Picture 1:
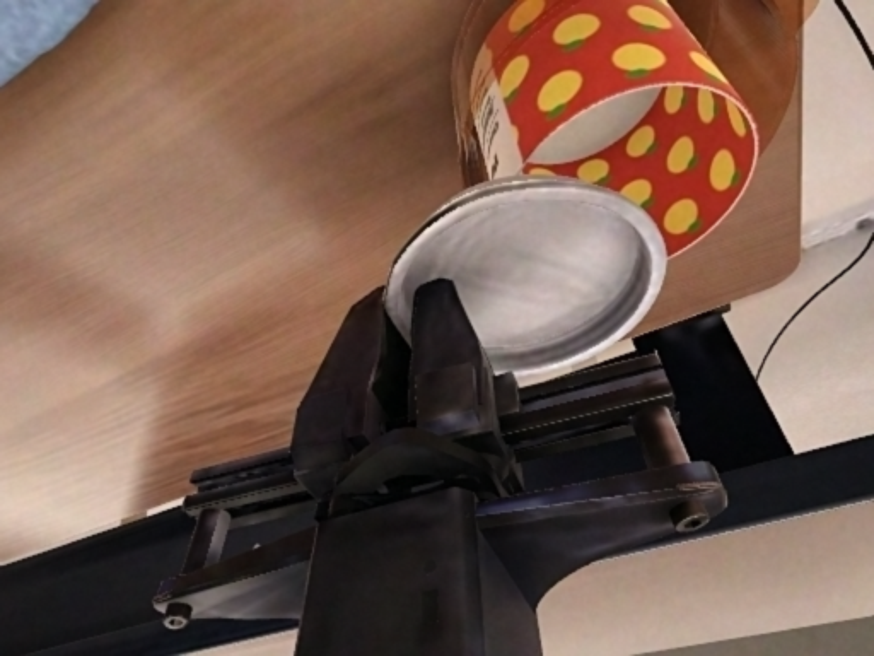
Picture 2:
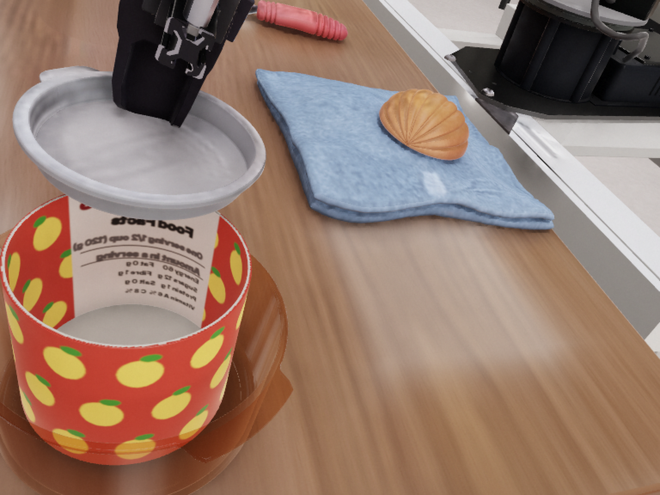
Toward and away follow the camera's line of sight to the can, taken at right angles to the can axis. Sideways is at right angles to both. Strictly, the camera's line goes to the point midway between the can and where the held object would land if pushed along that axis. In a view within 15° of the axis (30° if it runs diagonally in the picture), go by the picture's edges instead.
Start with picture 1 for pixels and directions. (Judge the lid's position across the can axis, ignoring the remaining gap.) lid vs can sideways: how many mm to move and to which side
30.1 mm, right
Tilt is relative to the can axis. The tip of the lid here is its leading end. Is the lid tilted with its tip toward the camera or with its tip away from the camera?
It's tilted 3.2° with its tip away from the camera.
